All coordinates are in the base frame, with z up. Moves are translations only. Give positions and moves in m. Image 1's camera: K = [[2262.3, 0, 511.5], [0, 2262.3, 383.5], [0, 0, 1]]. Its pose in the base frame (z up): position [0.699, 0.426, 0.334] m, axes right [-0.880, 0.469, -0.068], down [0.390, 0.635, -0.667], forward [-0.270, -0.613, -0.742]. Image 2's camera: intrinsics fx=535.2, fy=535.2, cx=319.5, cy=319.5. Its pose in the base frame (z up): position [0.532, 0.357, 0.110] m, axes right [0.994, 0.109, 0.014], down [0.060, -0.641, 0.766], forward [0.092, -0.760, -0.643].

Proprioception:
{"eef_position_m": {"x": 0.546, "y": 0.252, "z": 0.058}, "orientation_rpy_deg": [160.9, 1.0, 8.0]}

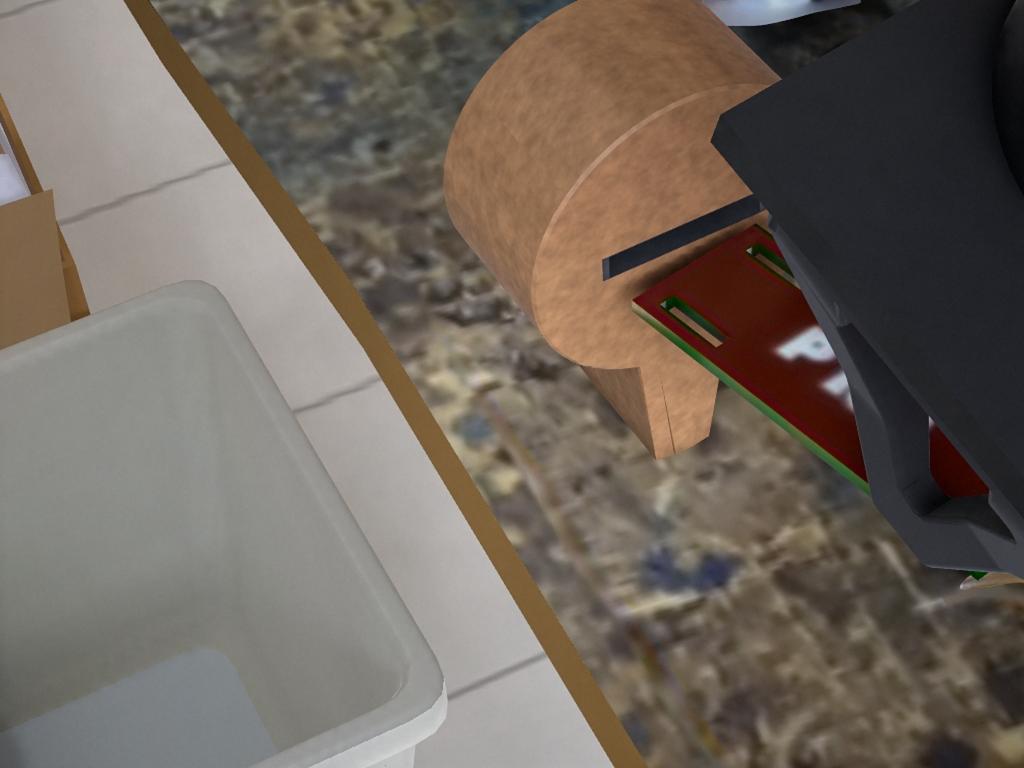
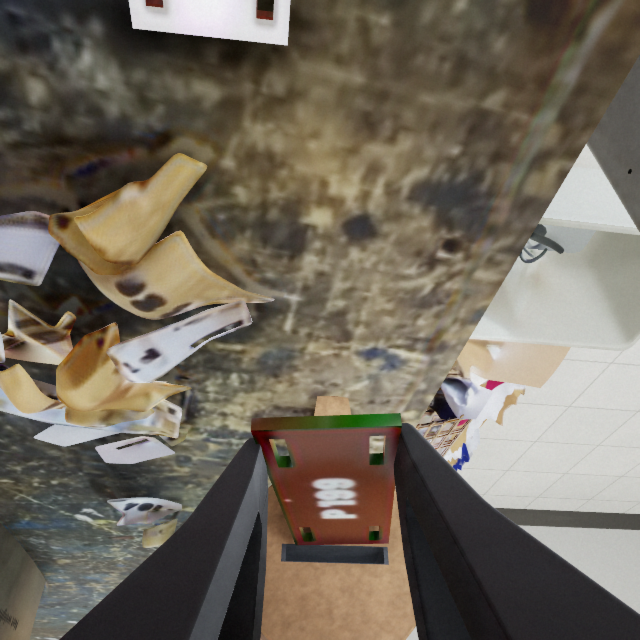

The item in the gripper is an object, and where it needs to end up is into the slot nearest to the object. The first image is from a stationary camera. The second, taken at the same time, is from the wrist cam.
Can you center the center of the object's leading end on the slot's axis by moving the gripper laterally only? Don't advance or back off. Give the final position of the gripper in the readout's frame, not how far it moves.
{"x": 0.544, "y": 0.252, "z": 0.061}
